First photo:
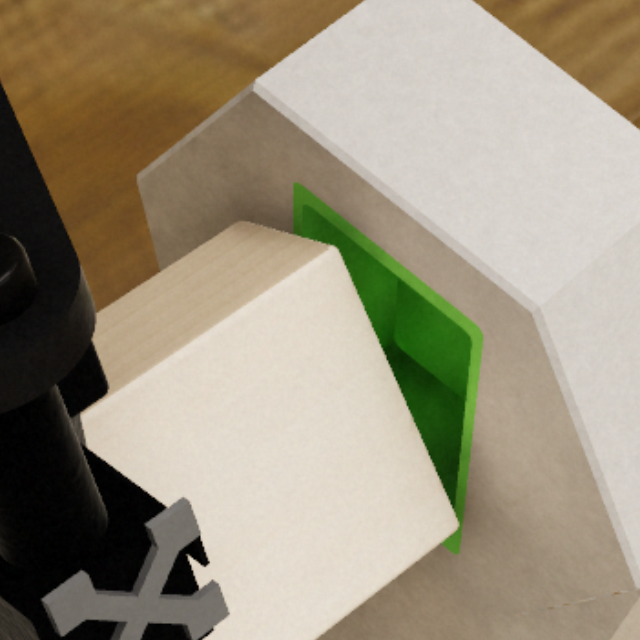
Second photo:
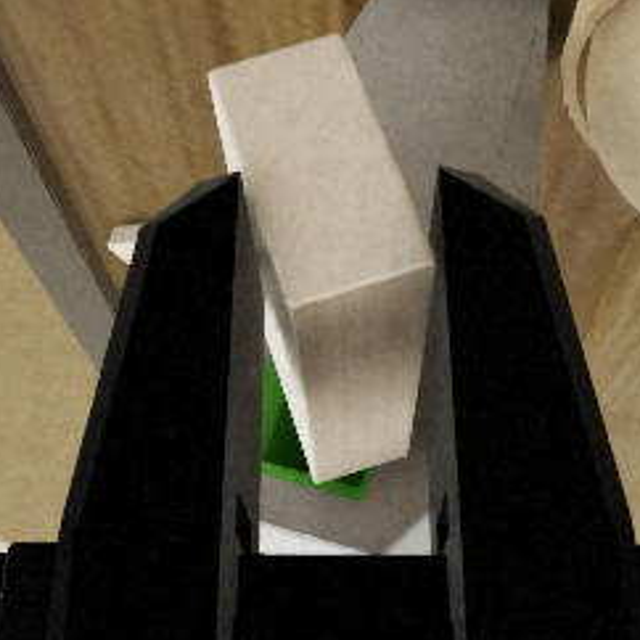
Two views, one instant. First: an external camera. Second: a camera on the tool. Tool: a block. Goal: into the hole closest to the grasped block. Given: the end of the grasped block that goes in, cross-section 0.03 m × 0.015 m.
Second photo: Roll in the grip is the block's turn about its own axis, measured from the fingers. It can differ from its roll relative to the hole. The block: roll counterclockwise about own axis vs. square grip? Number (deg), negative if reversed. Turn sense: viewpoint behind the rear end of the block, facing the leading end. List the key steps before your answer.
Across its leading end, its midline runs from (285, 397) to (376, 369)
Square in the fingers, that would run from (283, 384) to (379, 383)
So it's rolled about 18° counterclockwise
Final answer: 18

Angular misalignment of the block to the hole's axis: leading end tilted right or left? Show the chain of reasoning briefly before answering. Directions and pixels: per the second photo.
Leading end at (331, 383)
50 mm back along its center line: (319, 212)
If it were straight, that would be at (291, 201)
The difference has a component of 24.8 px right
At about 9.09 px/mm, that's 24.8 / 9.09 = 2.7 mm
Its rear end leans asin(2.7 / 50) = 3° that way, so its leading end points left
Final answer: Left

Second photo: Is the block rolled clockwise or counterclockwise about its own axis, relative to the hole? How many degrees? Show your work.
Across its leading end, its midline runs from (285, 397) to (376, 369)
Matched to the hole, that would run from (286, 370) to (377, 396)
So it's rolled about 35° counterclockwise
Final answer: Counterclockwise, 35°

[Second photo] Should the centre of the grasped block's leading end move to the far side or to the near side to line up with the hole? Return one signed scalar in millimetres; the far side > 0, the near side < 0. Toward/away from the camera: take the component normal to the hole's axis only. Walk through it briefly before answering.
The second photo: leading end at (331, 383), hole at (333, 373)
The first photo: leading end at (354, 375), hole at (381, 380)
Let g be the gap along the axis, d the offset away from the second photo's camera, and s the offset to the right in the second photo
s ≈ -0.6 mm
In the second photo it looks -1.5 mm out along the axis: 0.42 g + 0.91 d = -1.5
In the first photo it looks 1.5 mm out along the axis: 0.91 g + 0.26 d + 0.33 s = 1.5
Solving: g = 2.7 mm, d = -2.9 mm
Final answer: 2.9

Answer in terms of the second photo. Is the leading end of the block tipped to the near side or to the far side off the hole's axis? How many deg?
Far side, 3°
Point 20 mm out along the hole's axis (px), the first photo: (220, 516)
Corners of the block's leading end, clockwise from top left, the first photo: (240, 215), (339, 243), (464, 528), (368, 491)
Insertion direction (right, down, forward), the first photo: [0.60, -0.63, 0.48]
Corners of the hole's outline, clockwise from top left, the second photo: (308, 270), (420, 295), (360, 488), (241, 455)
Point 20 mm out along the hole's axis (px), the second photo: (321, 315)
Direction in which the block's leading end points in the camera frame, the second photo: [0.08, 0.38, 0.92]
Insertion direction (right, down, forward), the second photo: [0.14, 0.41, 0.90]
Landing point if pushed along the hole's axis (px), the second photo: (332, 390)
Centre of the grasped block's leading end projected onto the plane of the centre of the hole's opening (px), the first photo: (375, 358)

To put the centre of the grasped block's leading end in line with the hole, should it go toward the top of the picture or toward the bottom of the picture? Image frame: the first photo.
Down

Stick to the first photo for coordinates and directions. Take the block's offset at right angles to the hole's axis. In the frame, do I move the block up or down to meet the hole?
down

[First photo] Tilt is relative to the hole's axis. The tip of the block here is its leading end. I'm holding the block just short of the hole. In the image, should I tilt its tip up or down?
Up
